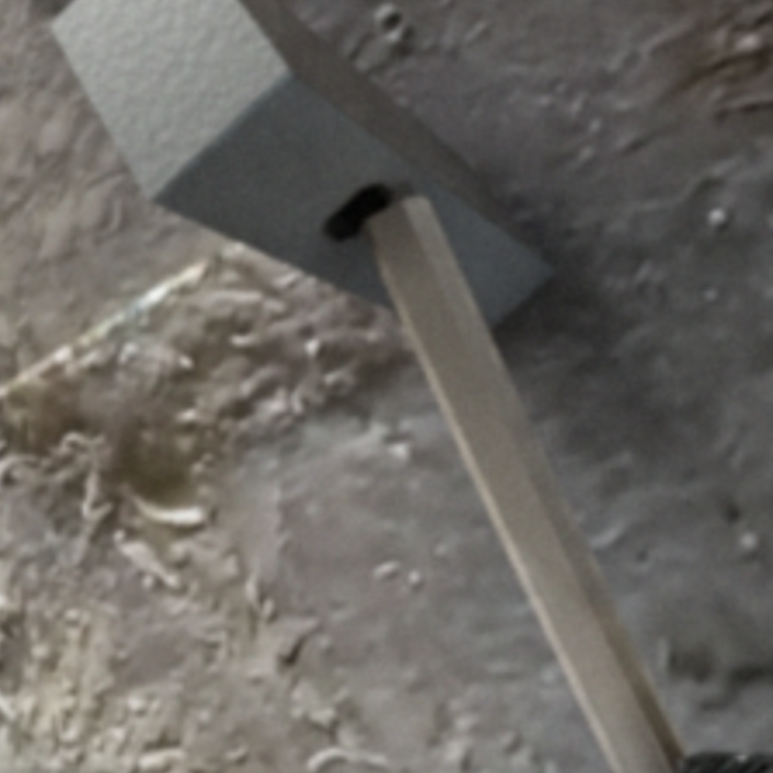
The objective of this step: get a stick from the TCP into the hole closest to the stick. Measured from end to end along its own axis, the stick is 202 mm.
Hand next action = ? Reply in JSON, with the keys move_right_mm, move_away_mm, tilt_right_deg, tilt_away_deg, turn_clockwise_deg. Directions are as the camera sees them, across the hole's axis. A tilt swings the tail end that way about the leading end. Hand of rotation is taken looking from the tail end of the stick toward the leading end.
{"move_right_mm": -4.4, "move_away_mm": -2.1, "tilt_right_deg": 13, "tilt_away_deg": -13, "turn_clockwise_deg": 0}
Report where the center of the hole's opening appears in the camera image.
(358, 212)
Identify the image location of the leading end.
(394, 213)
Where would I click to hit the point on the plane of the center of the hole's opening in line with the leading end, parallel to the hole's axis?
(385, 201)
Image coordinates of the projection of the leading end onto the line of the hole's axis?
(367, 225)
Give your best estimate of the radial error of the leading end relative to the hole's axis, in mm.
5
